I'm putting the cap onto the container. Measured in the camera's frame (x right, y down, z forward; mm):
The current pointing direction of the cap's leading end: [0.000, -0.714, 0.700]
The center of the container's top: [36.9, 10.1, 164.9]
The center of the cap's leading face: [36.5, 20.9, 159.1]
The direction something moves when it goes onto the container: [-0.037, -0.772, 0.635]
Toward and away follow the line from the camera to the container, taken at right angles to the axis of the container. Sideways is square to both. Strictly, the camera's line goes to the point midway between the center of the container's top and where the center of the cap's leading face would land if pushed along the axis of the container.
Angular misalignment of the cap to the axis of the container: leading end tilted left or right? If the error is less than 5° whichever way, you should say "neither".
neither
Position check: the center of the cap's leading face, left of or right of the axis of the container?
Left
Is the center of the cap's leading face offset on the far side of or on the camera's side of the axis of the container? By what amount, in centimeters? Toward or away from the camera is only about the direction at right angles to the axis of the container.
0.20 cm to the far side
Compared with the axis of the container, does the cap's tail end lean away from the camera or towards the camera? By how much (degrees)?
5° towards
